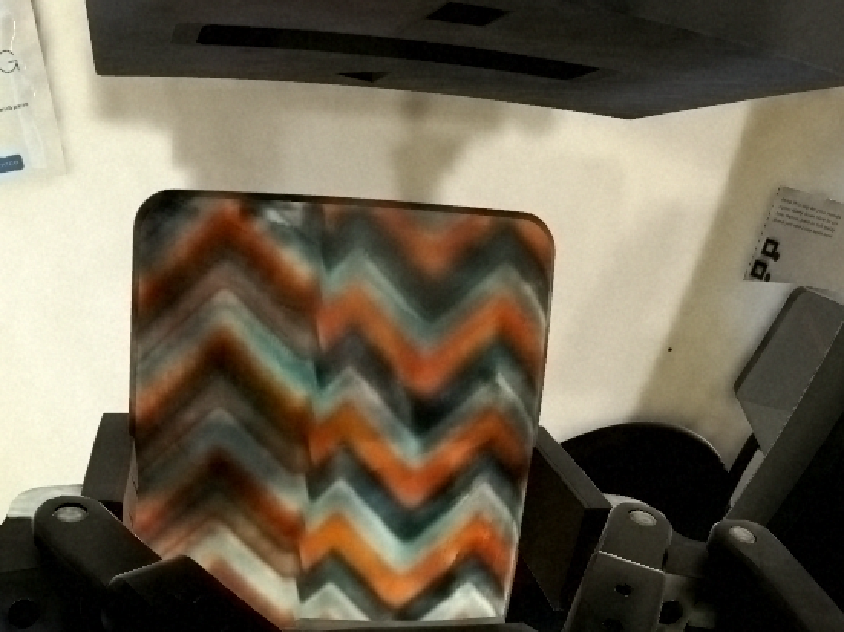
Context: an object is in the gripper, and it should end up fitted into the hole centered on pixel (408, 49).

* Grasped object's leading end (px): (351, 198)
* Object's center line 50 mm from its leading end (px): (334, 456)
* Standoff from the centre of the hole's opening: 29.9 mm
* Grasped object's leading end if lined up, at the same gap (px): (408, 201)
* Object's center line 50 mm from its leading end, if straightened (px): (340, 457)
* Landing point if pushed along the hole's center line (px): (351, 44)
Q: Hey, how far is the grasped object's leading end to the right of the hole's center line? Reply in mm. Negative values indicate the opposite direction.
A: -10.9
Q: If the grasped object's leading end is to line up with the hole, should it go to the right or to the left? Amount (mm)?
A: Right, 10.9 mm
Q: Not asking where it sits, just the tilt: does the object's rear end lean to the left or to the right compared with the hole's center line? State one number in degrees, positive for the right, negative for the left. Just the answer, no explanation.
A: -1
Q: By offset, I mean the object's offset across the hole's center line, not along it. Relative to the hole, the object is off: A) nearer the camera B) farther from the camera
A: A
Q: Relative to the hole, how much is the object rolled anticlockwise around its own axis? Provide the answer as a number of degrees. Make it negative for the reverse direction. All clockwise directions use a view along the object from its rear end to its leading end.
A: 5
